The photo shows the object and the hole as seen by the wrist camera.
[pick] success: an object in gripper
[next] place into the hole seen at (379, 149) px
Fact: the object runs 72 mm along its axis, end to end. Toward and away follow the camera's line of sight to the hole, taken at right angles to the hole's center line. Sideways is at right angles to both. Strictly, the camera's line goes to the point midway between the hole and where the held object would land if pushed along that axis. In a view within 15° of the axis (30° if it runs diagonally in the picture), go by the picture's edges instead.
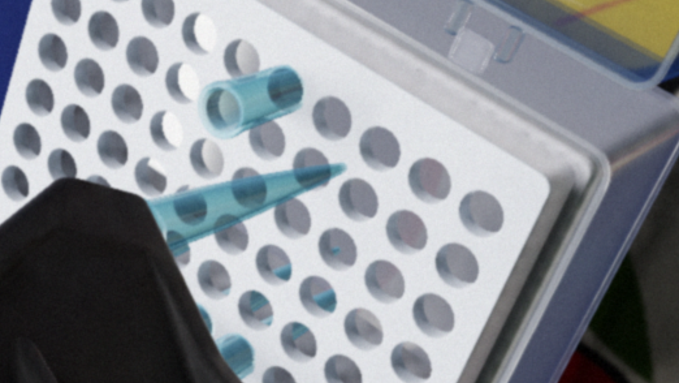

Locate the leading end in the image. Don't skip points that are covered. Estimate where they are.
[343, 167]
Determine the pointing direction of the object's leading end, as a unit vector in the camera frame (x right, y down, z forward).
[0.56, -0.12, 0.82]
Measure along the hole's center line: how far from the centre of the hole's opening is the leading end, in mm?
20.3 mm
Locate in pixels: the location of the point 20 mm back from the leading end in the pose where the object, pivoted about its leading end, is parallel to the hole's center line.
[270, 197]
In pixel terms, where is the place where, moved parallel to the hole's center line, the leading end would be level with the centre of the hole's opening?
[406, 140]
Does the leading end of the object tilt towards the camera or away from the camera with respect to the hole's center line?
Away
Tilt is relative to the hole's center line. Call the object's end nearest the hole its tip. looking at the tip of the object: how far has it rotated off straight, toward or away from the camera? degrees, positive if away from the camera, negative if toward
+4°
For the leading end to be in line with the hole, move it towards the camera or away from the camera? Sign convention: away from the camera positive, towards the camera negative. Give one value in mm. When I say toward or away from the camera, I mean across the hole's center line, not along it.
5.7
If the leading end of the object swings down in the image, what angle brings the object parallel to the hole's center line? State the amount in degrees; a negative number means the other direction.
-3
